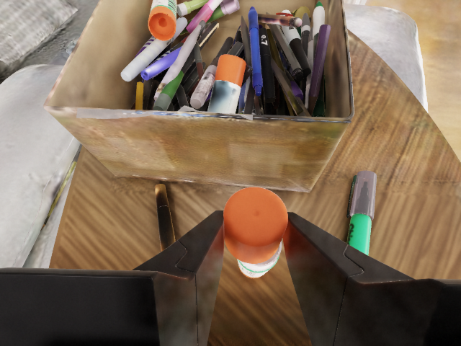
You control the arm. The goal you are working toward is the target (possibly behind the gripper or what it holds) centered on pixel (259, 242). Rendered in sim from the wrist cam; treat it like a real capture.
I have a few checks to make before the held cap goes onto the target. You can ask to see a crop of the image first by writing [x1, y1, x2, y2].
[200, 180, 310, 290]
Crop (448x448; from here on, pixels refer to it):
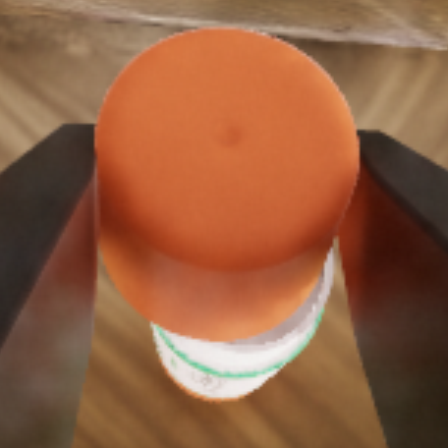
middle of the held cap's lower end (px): (211, 226)
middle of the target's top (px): (242, 256)
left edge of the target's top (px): (150, 257)
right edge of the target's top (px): (334, 255)
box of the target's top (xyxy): [150, 166, 334, 353]
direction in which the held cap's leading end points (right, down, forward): [0.01, 0.58, 0.81]
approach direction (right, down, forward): [0.05, 0.42, 0.91]
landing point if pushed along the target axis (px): (208, 249)
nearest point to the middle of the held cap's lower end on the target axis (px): (249, 234)
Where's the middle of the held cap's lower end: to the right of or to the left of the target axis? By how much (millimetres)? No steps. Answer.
left, 4.2 mm
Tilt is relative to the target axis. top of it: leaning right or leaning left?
right
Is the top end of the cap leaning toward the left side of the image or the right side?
Right side
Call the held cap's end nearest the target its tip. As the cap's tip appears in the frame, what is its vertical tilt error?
Tip tilted down
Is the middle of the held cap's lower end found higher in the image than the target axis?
yes
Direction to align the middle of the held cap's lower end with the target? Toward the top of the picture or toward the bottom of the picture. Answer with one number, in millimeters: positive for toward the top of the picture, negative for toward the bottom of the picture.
-0.9
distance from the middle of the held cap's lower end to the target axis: 4.3 mm
